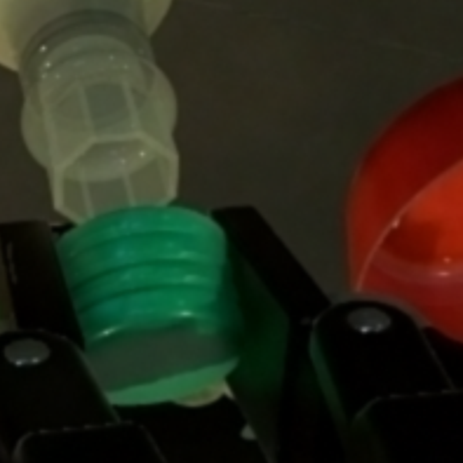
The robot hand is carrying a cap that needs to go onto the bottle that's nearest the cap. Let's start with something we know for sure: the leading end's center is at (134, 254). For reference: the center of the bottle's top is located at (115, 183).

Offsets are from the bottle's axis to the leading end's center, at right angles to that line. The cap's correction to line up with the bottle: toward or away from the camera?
Away
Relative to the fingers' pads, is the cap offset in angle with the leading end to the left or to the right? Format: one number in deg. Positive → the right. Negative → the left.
0
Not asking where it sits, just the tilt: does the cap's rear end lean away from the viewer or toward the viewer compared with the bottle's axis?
Away
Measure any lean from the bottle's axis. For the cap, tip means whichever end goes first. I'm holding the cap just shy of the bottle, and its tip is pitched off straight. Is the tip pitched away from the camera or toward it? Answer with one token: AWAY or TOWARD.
TOWARD
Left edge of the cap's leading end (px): (43, 272)
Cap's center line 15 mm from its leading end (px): (151, 350)
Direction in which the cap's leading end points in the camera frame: [-0.08, -0.77, 0.64]
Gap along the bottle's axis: 18.3 mm
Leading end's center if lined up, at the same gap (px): (136, 267)
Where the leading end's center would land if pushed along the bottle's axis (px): (114, 170)
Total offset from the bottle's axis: 2.5 mm
